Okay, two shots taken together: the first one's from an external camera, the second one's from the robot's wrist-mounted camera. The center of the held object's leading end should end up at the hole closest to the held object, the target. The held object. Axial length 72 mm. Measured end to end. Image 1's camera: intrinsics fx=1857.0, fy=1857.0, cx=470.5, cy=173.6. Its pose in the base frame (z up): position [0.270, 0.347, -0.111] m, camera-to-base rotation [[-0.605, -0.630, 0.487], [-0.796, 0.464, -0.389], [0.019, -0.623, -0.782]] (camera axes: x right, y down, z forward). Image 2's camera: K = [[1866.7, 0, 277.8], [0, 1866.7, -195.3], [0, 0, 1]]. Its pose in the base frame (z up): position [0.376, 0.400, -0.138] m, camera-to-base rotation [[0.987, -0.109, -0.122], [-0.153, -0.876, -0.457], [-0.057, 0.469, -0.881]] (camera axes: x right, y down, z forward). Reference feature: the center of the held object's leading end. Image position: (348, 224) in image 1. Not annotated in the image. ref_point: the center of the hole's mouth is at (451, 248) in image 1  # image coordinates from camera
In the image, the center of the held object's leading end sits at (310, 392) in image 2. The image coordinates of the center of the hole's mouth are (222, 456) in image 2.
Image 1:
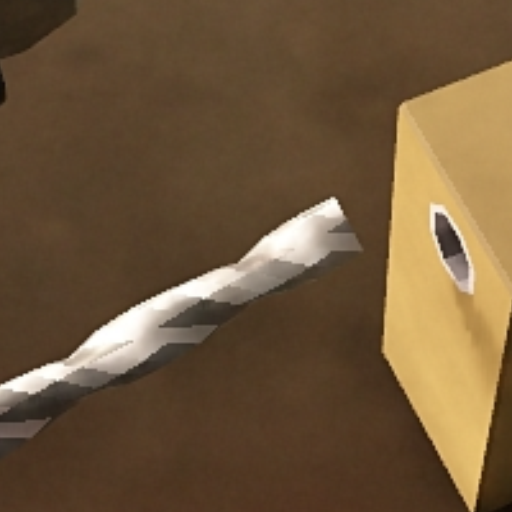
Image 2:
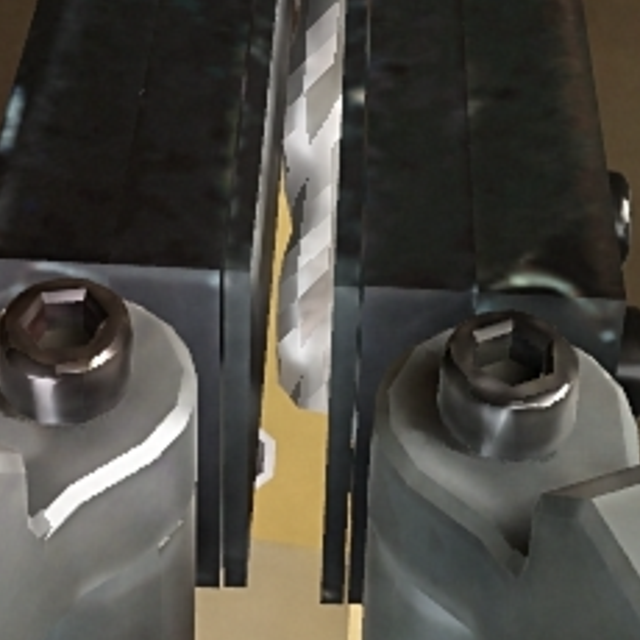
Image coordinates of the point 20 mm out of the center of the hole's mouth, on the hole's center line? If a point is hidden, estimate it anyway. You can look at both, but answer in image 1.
(245, 333)

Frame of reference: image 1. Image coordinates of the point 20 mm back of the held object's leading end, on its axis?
(152, 334)

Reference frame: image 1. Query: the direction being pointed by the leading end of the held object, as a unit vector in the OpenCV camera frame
[0.87, -0.49, 0.12]

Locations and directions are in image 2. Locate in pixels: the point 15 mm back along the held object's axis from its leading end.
(316, 217)

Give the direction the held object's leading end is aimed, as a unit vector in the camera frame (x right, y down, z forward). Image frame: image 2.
[-0.02, 0.97, 0.26]

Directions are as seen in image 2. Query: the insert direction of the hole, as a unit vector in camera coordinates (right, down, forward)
[-0.01, 0.88, 0.47]

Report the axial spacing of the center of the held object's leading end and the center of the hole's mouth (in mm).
7

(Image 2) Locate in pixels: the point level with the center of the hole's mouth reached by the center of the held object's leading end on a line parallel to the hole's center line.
(308, 456)

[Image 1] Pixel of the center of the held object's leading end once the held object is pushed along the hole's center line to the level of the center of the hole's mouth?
(416, 197)

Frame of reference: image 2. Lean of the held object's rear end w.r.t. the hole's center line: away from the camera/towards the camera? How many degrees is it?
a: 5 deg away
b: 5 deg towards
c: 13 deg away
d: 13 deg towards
c

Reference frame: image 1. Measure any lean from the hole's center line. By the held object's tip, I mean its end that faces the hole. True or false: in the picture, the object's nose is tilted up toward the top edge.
True

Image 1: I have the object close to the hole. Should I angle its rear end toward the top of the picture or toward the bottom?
Top

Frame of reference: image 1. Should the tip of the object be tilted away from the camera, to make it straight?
Yes
